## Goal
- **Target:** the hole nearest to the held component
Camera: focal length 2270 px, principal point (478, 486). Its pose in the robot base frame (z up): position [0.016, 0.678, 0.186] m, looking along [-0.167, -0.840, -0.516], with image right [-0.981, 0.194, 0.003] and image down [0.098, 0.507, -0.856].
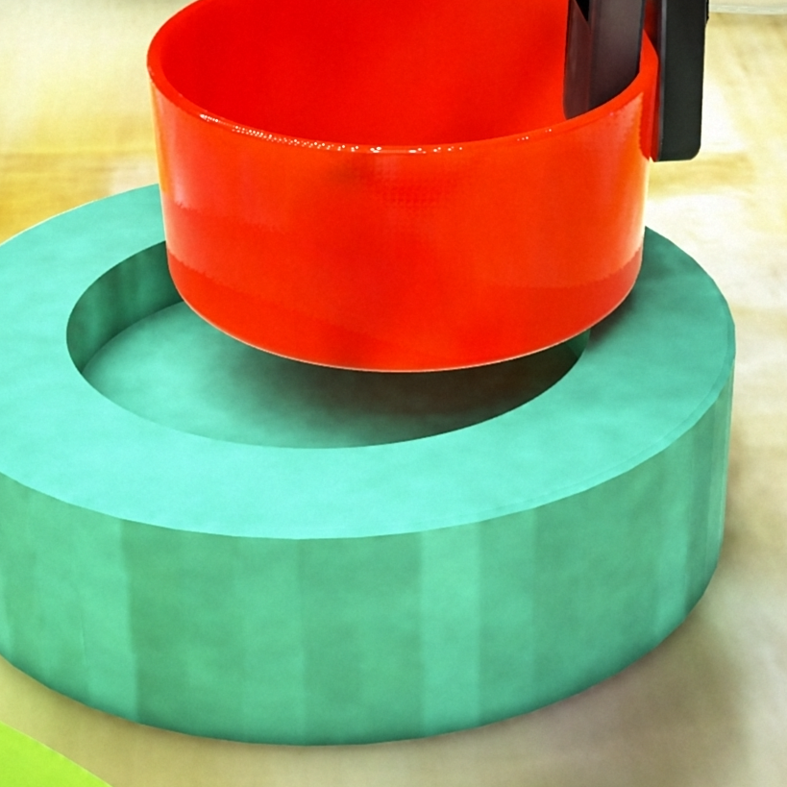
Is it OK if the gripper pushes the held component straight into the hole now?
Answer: No. Shift the held component 11.6 mm to the left and 10.8 mm nearer to the camera. Then guide it straight in.

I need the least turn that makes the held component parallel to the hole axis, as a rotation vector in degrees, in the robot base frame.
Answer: [1, 0, 0]

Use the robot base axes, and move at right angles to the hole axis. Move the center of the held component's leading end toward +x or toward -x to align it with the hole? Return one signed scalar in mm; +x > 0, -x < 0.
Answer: 13.0

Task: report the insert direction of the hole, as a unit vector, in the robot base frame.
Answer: [0.00, 0.00, -1.00]
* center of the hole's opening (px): (329, 318)
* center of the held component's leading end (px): (405, 261)
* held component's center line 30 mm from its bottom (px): (403, 75)
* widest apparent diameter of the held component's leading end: 467 px
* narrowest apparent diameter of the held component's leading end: 211 px
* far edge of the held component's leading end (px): (400, 164)
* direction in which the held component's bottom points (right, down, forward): [0.00, 0.84, 0.54]
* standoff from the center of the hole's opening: 3.8 mm
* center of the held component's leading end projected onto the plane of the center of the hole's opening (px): (406, 284)
